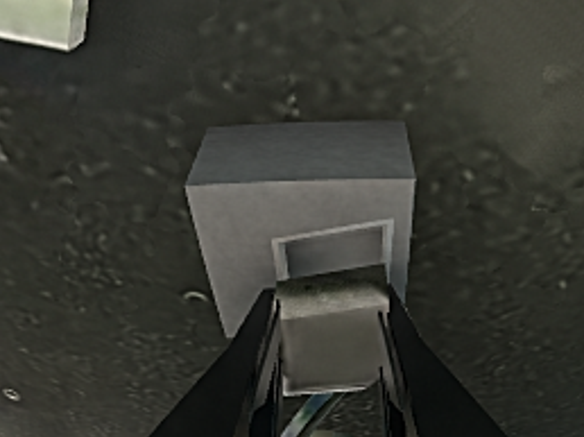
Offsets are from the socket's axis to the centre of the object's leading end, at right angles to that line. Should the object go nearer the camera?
No

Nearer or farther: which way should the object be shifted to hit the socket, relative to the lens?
Farther
